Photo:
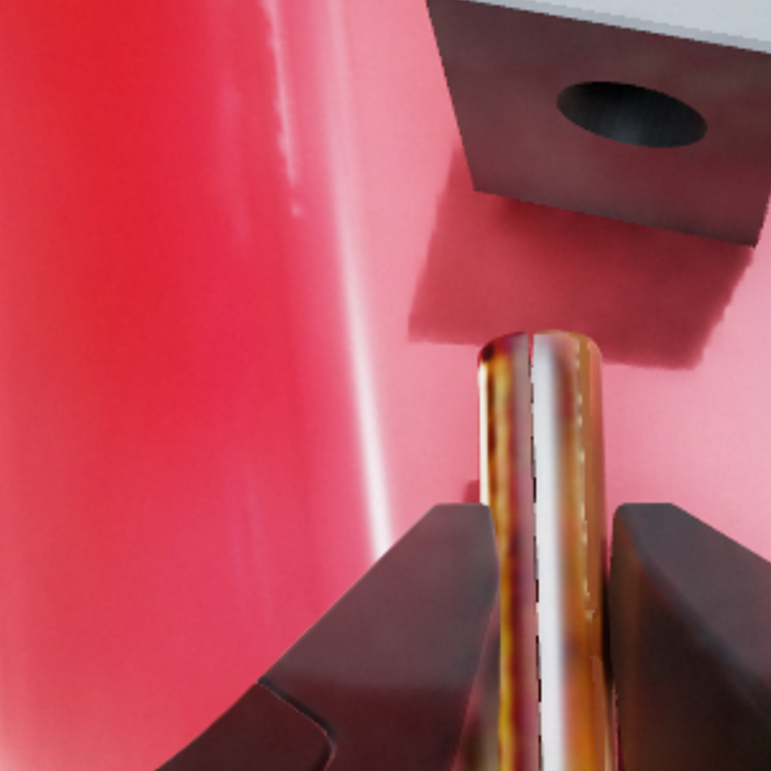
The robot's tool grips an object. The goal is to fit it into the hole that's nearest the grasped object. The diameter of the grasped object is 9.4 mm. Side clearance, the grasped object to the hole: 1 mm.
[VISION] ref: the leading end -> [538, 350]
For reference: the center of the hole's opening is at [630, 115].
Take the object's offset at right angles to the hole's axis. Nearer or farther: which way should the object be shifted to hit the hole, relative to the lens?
Nearer
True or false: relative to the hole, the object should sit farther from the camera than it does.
False
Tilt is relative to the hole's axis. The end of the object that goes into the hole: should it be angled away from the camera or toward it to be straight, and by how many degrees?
Toward the camera, 8.4°
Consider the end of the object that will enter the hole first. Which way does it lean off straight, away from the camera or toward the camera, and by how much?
Away from the camera, 8.4°
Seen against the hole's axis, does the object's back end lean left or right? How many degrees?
right, 15.0°
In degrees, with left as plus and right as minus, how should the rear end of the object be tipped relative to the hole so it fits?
+15.0°
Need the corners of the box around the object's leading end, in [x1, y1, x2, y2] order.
[477, 328, 600, 371]
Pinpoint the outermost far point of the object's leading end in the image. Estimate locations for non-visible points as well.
[536, 371]
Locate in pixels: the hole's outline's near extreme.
[639, 86]
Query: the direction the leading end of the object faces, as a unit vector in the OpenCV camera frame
[0.01, -0.95, 0.30]
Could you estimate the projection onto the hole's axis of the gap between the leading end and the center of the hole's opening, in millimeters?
17.9 mm
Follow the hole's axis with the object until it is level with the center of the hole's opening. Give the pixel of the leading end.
[595, 133]
